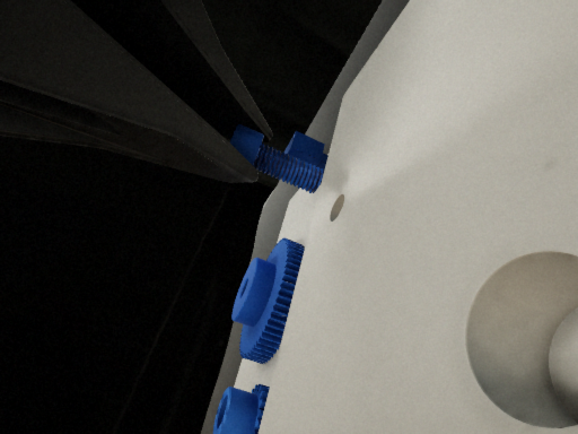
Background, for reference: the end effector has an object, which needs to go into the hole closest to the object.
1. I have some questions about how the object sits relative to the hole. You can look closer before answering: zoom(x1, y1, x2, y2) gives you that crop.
zoom(210, 80, 400, 270)
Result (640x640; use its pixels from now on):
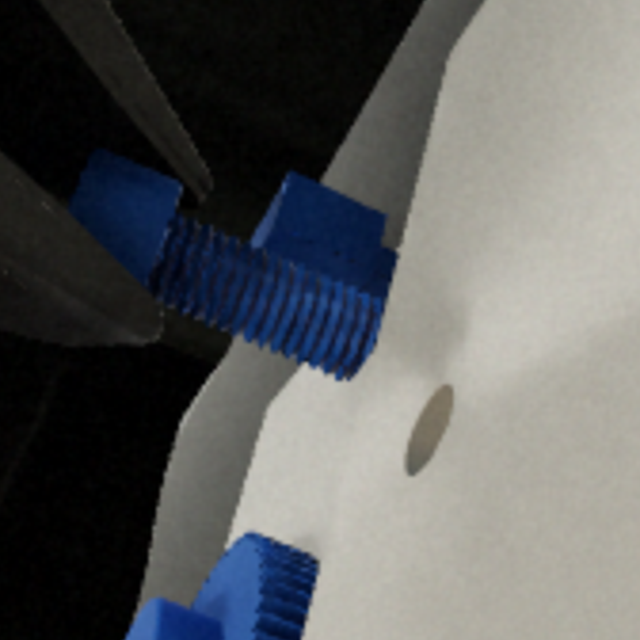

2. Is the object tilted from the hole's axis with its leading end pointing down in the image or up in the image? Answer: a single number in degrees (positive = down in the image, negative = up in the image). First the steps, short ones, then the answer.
Leading end at (363, 341)
20 mm back along its center line: (156, 255)
If it were straight, that would be at (158, 250)
The difference has a component of 5.3 px down in the image
At about 11.59 px/mm, that's 5.3 / 11.59 = 0.5 mm
Its tail end leans asin(0.5 / 20) = 1° that way, so its leading end points up in the image
Answer: -1

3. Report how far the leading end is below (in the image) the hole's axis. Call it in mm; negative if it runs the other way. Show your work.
Leading end at (363, 341), hole at (427, 429)
Gap along the axis ≈ 9.0 mm
Pushed straight in, it lands at (450, 380)
Its miss has a component of 54.1 px up in the image
Scale that way ≈ 10.9 px/mm
Offset = 54.1 / 10.9 = 5.0 mm
Answer: -5.0

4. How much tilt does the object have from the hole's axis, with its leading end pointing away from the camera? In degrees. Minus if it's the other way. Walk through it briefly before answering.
If it were straight, the object would be seen about 77° from end-on
It's seen about 77° from end-on
Its tail end leans 77 - 77 = 0°
Answer: 0

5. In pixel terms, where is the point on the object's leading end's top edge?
(381, 298)

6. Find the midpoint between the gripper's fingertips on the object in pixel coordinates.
(132, 271)

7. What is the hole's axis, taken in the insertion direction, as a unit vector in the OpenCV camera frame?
[0.91, 0.37, 0.20]

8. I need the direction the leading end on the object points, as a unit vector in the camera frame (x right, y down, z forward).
[0.92, 0.35, 0.19]

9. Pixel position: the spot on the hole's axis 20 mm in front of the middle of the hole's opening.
(230, 344)
